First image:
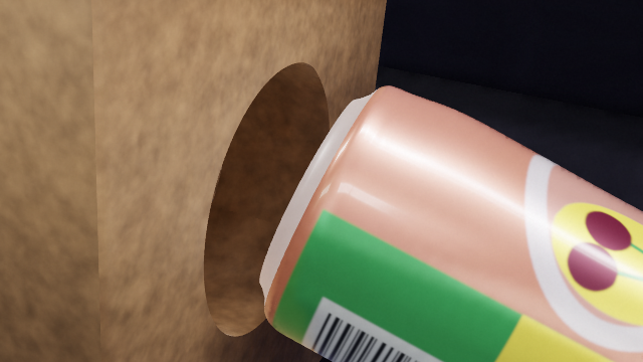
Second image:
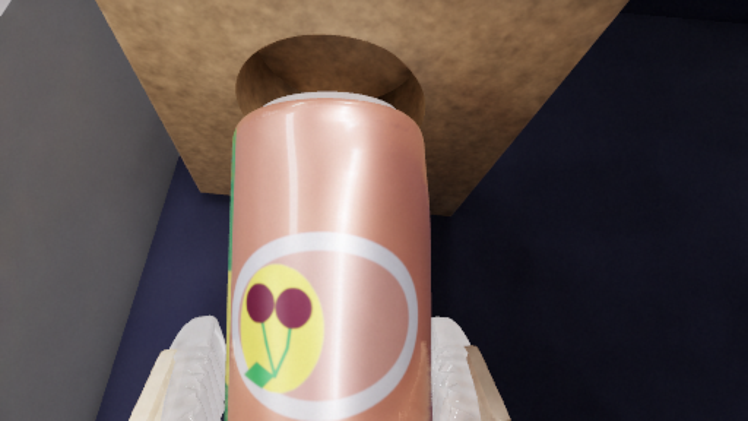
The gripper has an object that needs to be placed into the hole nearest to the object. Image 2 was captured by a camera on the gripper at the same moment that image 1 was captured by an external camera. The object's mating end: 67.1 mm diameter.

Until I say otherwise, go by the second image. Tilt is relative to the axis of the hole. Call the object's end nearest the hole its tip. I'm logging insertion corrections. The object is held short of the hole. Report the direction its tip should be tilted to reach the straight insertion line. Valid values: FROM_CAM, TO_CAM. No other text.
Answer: FROM_CAM
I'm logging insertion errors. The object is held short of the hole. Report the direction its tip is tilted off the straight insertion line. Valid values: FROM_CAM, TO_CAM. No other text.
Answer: TO_CAM
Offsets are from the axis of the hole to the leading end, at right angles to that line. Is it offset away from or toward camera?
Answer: Toward
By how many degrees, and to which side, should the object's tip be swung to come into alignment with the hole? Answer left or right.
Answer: 5 degrees, right
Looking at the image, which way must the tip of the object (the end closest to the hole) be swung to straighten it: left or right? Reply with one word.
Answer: right
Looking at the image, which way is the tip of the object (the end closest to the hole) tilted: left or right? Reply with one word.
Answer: left
